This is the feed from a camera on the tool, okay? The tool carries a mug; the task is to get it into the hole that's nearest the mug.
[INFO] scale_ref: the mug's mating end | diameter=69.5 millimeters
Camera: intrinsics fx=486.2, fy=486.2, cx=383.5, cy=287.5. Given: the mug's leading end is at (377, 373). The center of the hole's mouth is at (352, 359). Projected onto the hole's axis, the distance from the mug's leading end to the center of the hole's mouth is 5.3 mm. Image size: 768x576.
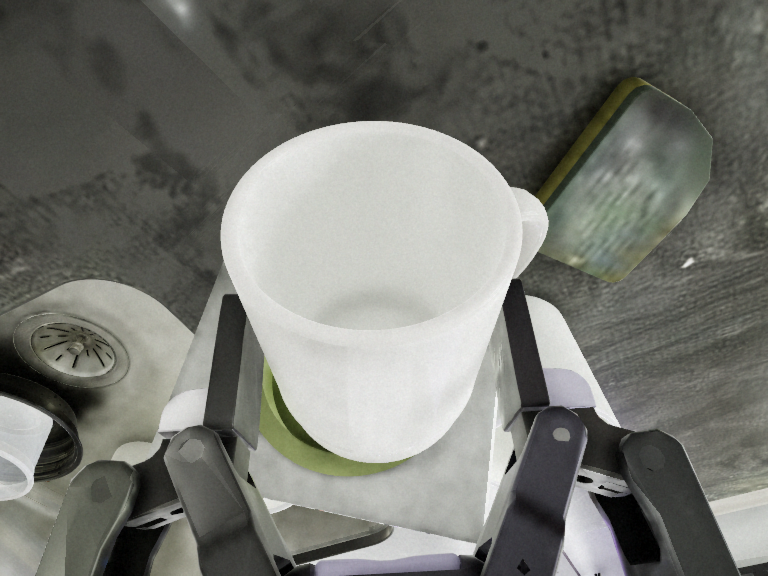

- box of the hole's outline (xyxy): [261, 279, 442, 454]
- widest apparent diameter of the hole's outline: 183 px
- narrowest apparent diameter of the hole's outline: 173 px
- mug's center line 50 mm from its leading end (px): (374, 299)
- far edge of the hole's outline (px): (339, 280)
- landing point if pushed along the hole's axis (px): (377, 377)
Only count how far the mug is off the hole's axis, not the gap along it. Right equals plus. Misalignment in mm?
9 mm
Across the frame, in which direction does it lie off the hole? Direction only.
right
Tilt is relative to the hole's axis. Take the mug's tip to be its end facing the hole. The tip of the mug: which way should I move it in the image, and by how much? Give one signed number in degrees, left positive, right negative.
-2.3°
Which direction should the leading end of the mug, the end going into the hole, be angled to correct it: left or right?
right
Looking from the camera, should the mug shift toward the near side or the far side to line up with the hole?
Far side
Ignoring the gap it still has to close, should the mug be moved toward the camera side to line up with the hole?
No
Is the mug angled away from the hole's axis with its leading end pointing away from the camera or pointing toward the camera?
toward
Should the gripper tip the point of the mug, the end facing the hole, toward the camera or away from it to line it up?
Away from it
